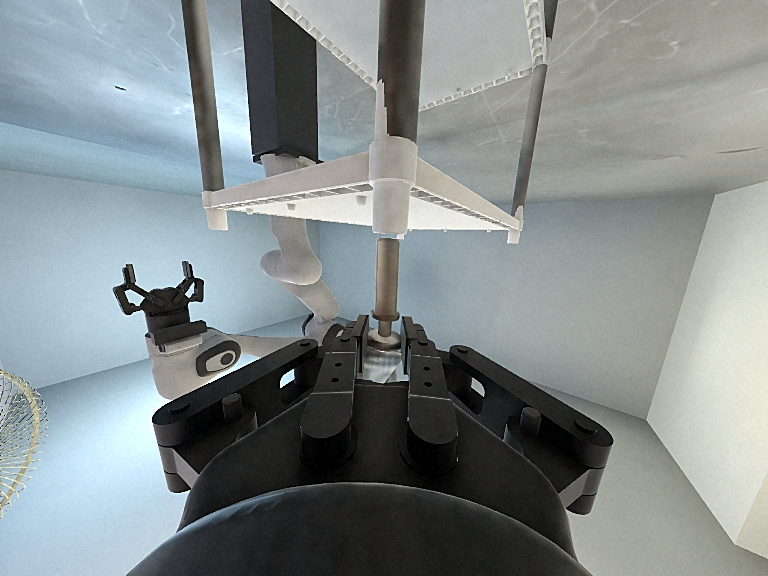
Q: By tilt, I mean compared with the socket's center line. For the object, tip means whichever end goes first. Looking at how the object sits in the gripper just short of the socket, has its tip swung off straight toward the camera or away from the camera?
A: Its tip has swung 6° toward the camera.
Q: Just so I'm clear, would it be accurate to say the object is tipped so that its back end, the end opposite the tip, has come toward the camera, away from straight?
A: No
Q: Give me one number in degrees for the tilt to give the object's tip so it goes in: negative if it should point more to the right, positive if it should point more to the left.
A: +2°
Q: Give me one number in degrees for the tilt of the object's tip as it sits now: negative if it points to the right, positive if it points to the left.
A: -2°
